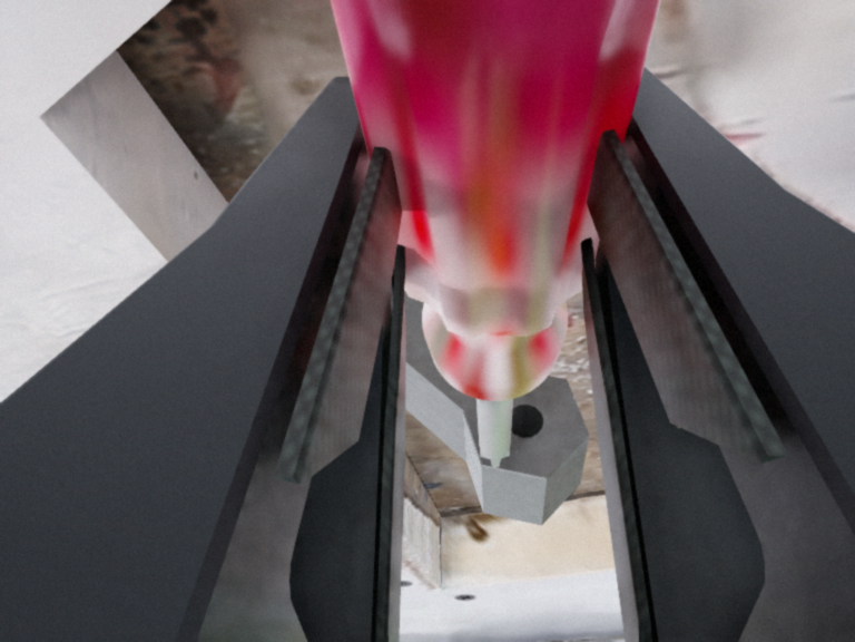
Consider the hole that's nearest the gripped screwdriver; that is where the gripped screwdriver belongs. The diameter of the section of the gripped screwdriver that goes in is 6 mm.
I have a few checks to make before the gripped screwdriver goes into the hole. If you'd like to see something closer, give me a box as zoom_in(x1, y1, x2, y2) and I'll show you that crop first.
zoom_in(440, 360, 620, 540)
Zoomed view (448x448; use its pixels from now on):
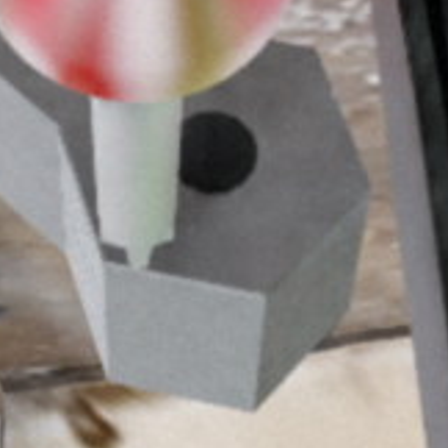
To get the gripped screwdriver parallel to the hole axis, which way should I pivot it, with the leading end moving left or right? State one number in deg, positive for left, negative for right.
-1
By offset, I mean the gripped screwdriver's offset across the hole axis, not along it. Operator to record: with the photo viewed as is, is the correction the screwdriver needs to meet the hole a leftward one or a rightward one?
Rightward
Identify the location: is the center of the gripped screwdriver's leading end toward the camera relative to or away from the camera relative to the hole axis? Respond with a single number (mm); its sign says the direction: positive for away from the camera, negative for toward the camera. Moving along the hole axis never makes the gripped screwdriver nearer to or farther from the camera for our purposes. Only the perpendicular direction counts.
-8.9
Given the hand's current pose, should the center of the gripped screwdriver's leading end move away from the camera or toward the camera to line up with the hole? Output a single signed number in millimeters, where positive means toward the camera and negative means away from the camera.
-8.9
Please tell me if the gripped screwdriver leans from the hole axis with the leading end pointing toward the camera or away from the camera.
Away
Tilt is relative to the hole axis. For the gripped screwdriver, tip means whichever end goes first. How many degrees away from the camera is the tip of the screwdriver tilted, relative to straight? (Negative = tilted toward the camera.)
11°
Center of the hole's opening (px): [212, 152]
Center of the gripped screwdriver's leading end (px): [136, 242]
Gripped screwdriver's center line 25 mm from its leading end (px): [137, 167]
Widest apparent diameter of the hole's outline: 91 px
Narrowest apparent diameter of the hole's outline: 81 px
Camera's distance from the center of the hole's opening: 21.3 cm
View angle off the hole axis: 25°
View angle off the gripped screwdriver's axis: 12°
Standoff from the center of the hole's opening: 1.5 mm
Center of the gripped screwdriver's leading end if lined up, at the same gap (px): [212, 144]
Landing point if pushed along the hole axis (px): [136, 249]
